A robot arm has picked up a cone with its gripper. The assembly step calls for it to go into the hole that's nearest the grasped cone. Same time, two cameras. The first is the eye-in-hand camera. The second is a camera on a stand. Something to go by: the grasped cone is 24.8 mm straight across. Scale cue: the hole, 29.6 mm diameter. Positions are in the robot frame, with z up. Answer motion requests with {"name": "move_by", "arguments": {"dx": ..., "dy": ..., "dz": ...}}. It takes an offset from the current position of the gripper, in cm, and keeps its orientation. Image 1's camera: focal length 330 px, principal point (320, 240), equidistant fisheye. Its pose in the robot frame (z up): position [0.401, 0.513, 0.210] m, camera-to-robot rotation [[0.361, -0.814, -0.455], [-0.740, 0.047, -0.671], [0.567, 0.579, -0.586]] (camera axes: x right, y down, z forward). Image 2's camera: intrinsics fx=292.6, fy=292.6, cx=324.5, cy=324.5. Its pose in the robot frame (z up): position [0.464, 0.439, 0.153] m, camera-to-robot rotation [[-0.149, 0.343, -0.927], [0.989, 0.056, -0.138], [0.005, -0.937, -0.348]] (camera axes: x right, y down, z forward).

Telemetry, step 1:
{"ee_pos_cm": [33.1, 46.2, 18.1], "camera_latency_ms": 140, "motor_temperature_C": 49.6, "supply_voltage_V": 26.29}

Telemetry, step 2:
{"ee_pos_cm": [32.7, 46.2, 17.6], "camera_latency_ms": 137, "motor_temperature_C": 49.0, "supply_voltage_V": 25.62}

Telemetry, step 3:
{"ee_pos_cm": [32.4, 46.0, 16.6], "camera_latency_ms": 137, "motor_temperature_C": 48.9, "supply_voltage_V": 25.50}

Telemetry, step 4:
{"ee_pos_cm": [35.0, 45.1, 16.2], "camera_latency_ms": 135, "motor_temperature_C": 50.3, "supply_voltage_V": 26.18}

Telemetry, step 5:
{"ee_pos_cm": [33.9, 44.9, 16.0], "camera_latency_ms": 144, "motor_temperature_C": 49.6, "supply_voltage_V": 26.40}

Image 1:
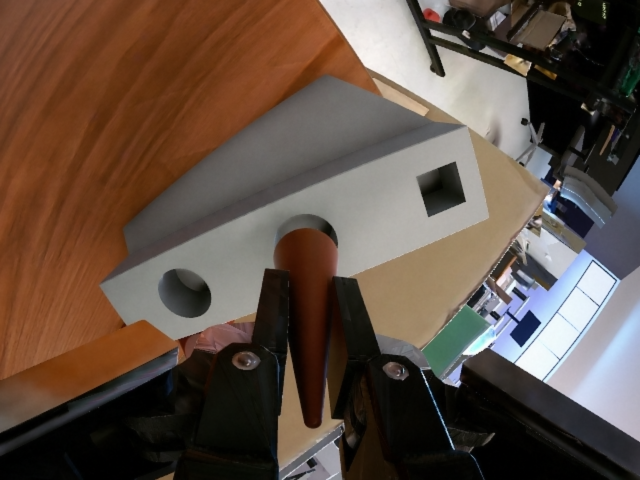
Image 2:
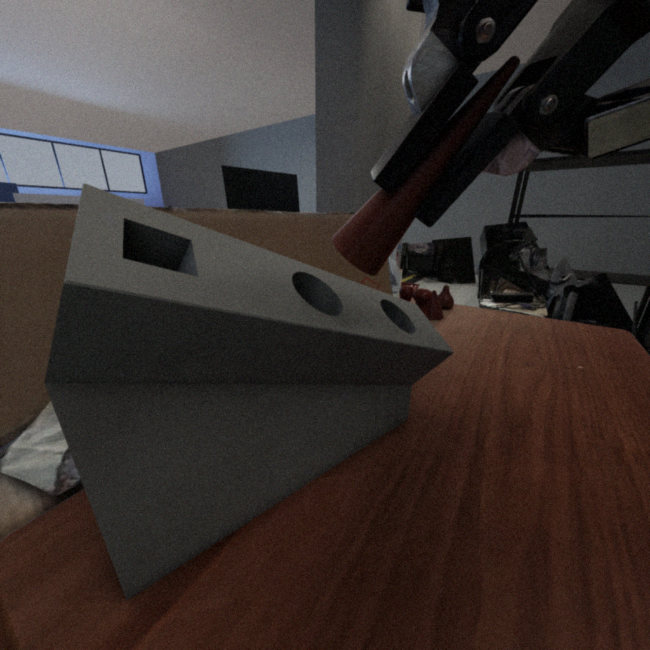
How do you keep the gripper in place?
{"name": "move_by", "arguments": {"dx": 0.0, "dy": 0.0, "dz": 0.0}}
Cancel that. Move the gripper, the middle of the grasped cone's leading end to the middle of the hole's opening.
{"name": "move_by", "arguments": {"dx": -0.9, "dy": -1.7, "dz": -1.9}}
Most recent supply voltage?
26.40 V
